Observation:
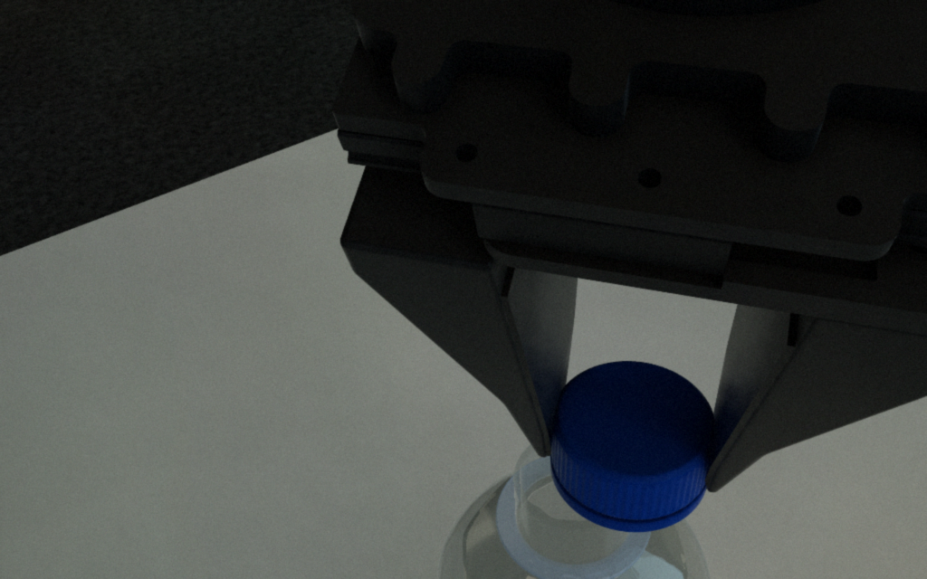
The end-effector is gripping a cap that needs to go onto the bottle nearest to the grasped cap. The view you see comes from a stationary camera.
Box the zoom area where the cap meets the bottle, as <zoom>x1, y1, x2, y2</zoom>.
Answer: <zoom>410, 179, 810, 579</zoom>
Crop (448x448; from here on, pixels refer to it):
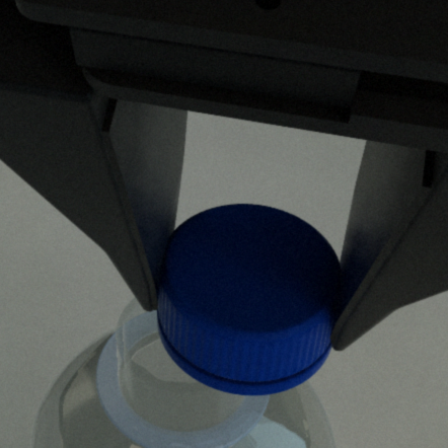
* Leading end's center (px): (244, 322)
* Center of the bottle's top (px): (183, 334)
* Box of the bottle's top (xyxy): [116, 281, 252, 392]
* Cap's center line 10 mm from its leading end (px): (248, 284)
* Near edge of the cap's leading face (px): (242, 396)
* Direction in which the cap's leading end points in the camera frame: [0.05, 0.75, 0.66]
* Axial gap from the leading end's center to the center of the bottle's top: 4 mm
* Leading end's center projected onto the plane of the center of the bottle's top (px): (243, 335)
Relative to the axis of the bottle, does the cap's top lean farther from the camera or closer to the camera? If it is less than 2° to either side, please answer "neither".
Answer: neither
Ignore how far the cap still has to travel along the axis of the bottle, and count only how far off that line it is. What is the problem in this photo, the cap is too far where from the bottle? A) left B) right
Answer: B
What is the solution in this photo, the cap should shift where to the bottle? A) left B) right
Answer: A
